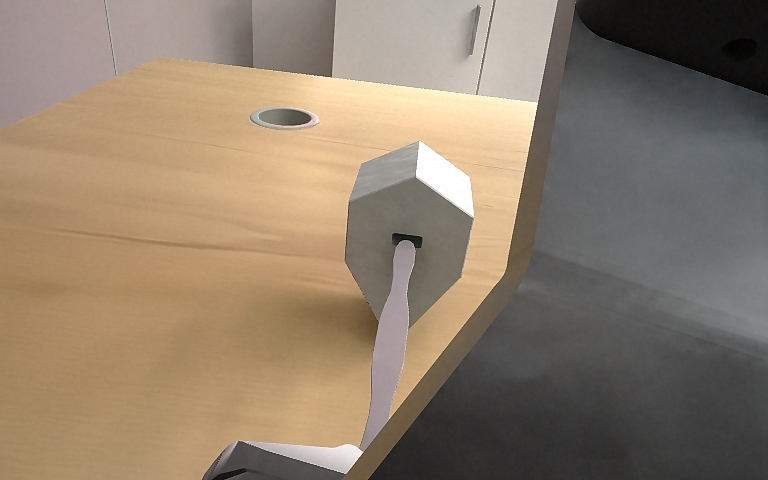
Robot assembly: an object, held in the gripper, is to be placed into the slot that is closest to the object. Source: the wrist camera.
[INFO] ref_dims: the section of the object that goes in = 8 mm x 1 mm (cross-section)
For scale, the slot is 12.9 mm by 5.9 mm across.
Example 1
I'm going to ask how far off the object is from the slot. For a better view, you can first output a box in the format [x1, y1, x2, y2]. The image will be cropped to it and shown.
[350, 190, 450, 290]
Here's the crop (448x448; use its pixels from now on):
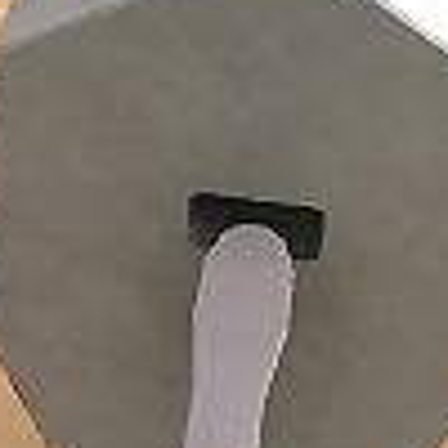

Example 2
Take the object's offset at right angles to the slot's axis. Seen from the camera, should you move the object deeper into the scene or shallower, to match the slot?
Deeper

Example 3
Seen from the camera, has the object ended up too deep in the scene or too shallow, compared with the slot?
Too shallow

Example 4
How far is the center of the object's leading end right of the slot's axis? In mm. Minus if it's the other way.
0.0

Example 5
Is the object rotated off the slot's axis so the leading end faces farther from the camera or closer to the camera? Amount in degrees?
2 degrees closer
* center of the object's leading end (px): [254, 226]
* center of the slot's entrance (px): [254, 227]
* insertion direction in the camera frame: [0.09, -0.50, 0.86]
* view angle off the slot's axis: 30 degrees
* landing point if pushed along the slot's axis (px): [258, 191]
